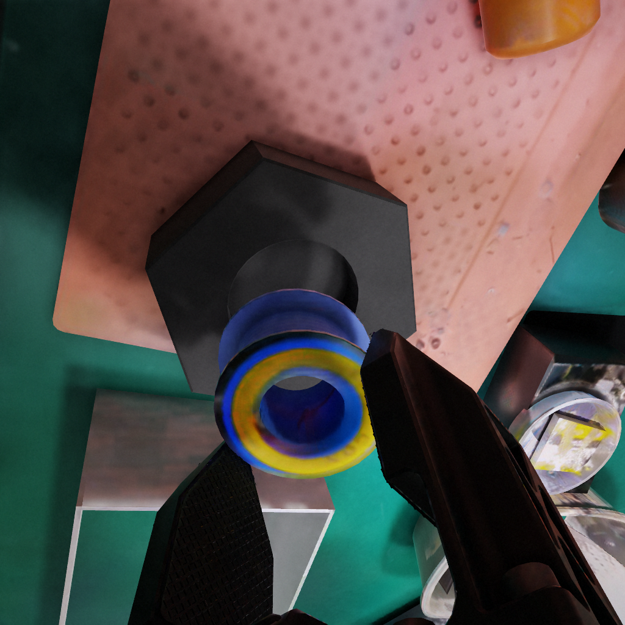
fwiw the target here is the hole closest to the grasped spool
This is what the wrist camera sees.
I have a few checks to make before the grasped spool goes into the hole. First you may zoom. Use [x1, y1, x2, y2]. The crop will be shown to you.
[130, 120, 450, 440]
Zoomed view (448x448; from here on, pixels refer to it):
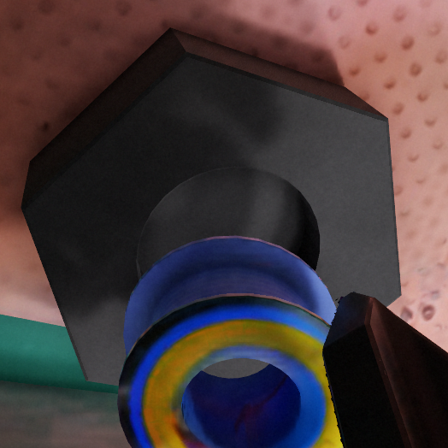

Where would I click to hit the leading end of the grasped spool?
x=231, y=335

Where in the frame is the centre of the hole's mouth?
x=230, y=256

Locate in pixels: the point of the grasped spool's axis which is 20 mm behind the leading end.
x=226, y=397

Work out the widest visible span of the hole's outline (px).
188 px

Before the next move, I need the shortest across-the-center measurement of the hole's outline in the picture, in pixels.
164 px

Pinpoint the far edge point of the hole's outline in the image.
x=257, y=330

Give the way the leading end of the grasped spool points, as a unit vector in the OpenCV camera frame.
[0.01, -0.46, 0.89]

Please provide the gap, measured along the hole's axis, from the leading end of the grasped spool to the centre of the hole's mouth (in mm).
28.0 mm

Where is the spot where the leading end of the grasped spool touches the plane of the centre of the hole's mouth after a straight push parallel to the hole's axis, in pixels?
x=209, y=269

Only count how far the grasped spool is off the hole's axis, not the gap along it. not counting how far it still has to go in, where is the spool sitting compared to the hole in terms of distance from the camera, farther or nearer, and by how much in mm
farther, 1.3 mm

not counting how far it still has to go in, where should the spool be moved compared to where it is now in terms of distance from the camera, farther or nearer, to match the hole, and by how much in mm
nearer, 1.3 mm
